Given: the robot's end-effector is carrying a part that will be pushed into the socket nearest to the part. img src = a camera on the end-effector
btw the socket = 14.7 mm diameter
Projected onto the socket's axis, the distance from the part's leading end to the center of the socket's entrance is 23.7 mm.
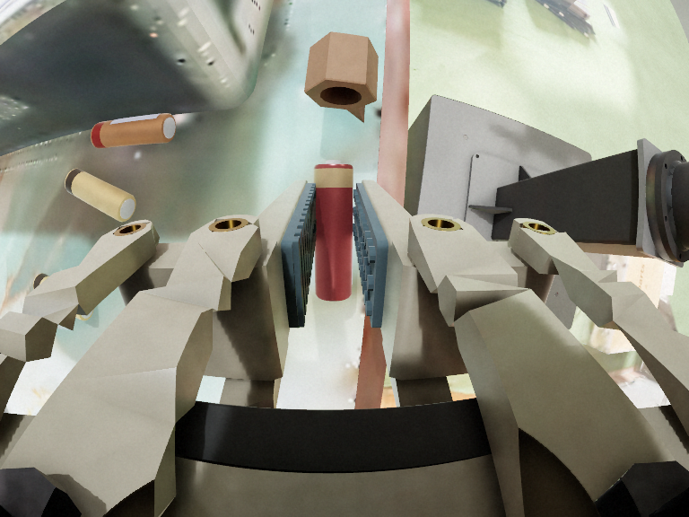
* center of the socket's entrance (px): [340, 96]
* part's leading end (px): [333, 160]
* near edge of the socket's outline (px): [341, 86]
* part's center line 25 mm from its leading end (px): [333, 230]
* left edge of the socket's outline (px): [319, 95]
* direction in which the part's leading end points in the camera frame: [0.00, -0.97, -0.24]
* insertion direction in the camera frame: [0.07, -1.00, -0.06]
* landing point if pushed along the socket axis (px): [338, 100]
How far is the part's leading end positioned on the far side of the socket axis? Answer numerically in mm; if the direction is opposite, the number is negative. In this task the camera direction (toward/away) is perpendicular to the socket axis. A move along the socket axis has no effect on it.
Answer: +3.9
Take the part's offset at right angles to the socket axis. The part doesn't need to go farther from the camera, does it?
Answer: No, it doesn't.
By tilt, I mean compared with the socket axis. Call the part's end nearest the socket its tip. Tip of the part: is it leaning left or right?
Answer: Left.
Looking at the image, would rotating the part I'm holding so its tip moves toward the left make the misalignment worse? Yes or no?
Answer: Yes
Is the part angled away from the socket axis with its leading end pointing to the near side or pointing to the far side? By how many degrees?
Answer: near side, 10 degrees
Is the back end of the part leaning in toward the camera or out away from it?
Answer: away
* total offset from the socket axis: 3.9 mm
